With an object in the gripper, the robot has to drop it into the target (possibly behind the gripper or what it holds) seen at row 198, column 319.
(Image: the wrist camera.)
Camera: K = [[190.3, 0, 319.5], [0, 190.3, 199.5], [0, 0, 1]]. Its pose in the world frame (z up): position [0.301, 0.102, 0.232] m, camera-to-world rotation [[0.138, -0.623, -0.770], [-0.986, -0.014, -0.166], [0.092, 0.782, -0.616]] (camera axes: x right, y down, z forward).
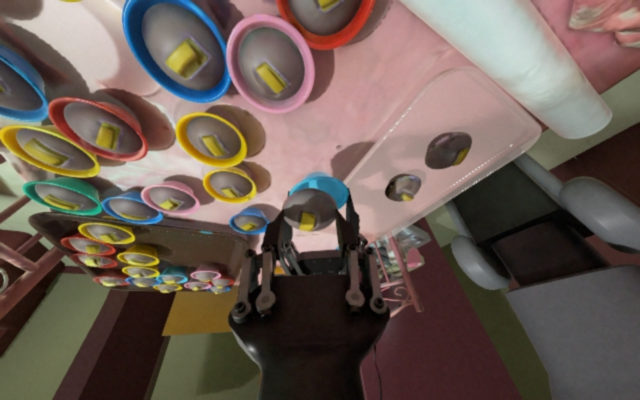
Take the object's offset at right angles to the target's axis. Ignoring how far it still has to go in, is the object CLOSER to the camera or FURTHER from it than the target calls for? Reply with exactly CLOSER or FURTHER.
CLOSER
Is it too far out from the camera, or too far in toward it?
Too far in toward the camera, 8.5 mm.
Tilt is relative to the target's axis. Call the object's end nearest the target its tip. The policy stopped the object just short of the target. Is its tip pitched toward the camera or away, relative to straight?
Its tip is pitched away from the camera.
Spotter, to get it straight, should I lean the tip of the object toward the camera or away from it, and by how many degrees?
Toward the camera, 13°
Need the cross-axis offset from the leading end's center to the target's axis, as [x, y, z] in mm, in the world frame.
[-6.3, -12.6, 0.0]
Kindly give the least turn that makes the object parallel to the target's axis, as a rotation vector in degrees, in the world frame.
[5, -12, 0]
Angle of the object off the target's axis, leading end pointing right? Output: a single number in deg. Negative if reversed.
2
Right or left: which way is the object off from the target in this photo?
It's off to the left.
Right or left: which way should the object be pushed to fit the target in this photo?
It should be pushed to the right.
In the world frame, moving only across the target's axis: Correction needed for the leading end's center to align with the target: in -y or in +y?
-y
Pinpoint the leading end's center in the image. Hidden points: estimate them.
(310, 201)
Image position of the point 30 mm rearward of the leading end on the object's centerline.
(310, 219)
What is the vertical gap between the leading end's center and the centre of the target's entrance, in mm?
9.3 mm
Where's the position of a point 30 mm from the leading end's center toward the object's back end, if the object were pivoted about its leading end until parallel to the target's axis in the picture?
(312, 223)
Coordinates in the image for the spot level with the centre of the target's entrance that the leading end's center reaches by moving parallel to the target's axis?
(309, 195)
